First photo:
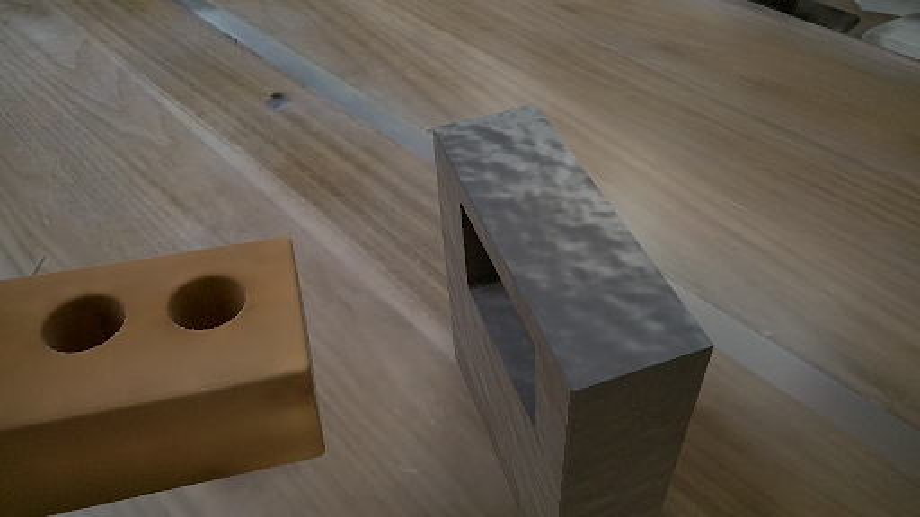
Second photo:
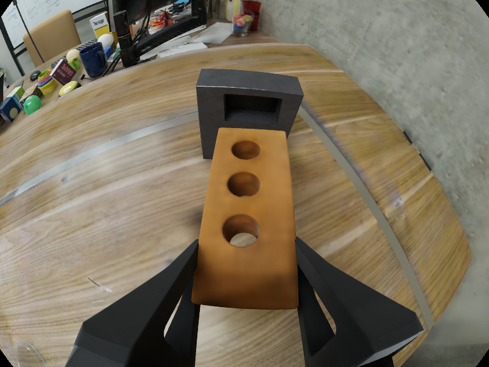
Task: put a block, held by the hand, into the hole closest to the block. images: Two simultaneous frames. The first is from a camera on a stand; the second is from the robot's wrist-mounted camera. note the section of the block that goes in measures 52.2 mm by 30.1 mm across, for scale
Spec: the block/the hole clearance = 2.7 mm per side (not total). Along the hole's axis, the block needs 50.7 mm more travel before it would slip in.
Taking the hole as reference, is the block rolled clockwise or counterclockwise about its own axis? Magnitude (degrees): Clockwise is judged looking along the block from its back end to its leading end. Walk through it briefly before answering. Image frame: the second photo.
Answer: Across its leading end, its midline runs from (220, 141) to (284, 144)
Matched to the hole, that would run from (220, 139) to (284, 146)
So it's rolled about 5° counterclockwise
Final answer: Counterclockwise, 5°
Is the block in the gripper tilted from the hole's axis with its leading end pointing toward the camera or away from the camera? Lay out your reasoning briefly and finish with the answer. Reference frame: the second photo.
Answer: If it were straight, the block would be seen about 49° from end-on
It's seen about 44° from end-on
Its back end leans 49 - 44 = 5° toward the camera, so its leading end points away from the camera
Final answer: Away
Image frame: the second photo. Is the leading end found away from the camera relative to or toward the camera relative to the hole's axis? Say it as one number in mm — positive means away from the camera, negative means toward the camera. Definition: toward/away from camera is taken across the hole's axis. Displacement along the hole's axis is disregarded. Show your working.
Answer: The second photo: leading end at (252, 142), hole at (252, 110)
The first photo: leading end at (308, 339), hole at (496, 312)
Let g be the gap along the axis, d the offset away from the second photo's camera, and s the offset to the right in the second photo
s ≈ -0.8 mm
In the second photo it looks 25.9 mm out along the axis: 0.65 g + 0.76 d = 25.9
In the first photo it looks 48.3 mm out along the axis: 0.98 g + 0.15 d - 0.16 s = 48.3
Solving: g = 50.6 mm, d = -9.2 mm
Final answer: -9.2
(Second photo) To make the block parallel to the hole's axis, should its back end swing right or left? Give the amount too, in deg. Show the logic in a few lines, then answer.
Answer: Leading end at (252, 142)
50 mm back along its center line: (250, 197)
If it were straight, that would be at (254, 200)
The difference has a component of 4.2 px left
At about 1.53 px/mm, that's 4.2 / 1.53 = 2.7 mm
Its back end leans asin(2.7 / 50) = 3° that way, so its leading end points right
Final answer: Right, 3°
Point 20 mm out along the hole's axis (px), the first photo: (427, 333)
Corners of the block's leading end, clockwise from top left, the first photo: (291, 234), (305, 313), (326, 456), (311, 374)
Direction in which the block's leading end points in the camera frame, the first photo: [0.97, -0.16, 0.20]
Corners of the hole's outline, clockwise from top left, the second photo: (223, 93), (284, 99), (276, 125), (222, 121)
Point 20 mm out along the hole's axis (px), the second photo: (252, 123)
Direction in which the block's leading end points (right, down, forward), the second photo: [0.06, -0.82, 0.56]
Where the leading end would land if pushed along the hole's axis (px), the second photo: (251, 103)
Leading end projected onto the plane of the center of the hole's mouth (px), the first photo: (493, 285)
